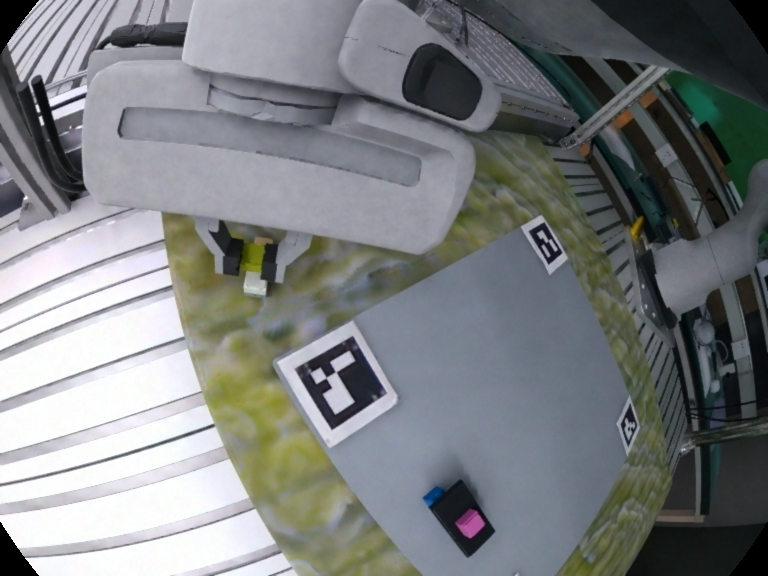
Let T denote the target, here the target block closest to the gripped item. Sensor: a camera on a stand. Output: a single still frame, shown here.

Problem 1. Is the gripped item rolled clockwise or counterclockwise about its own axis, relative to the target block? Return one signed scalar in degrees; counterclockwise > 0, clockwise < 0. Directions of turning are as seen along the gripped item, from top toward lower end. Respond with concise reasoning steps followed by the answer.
Across its lower end, its midline runs from (242, 259) to (265, 262)
Matched to the target block, that would run from (242, 259) to (264, 262)
So it's rolled about 2° counterclockwise
So: 2
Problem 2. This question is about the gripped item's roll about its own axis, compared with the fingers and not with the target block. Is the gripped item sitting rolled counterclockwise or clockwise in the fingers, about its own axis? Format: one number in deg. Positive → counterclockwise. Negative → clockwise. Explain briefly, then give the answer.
Across its lower end, its midline runs from (242, 259) to (265, 262)
Square in the fingers, that would run from (242, 259) to (264, 262)
So it's rolled about 2° counterclockwise
So: 2
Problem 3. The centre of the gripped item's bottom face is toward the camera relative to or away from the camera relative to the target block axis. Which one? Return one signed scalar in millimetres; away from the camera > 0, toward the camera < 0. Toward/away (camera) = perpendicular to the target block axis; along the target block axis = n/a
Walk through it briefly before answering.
Lower end at (253, 261), target block at (257, 272)
Gap along the axis ≈ 10.9 mm
Pushed straight on, it lands at (253, 267)
Its miss has a component of 4.6 px away from the camera
Scale that way ≈ 1.34 px/mm
Offset = 4.6 / 1.34 = 3.4 mm
So: 3.4
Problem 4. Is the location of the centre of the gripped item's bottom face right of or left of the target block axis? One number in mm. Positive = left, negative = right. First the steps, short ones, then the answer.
Lower end at (253, 261), target block at (257, 272)
Gap along the axis ≈ 10.9 mm
Pushed straight on, it lands at (253, 267)
Its miss has a component of 3.9 px left
Scale that way ≈ 1.41 px/mm
Offset = 3.9 / 1.41 = 2.8 mm
So: 2.8
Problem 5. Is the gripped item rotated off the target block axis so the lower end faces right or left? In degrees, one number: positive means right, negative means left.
0
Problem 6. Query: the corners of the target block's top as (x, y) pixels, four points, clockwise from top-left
(250, 256), (269, 259), (264, 288), (245, 285)
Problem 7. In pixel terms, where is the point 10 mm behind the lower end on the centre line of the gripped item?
(253, 254)
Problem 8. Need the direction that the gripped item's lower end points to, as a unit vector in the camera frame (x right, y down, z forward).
[-0.37, 0.35, 0.86]
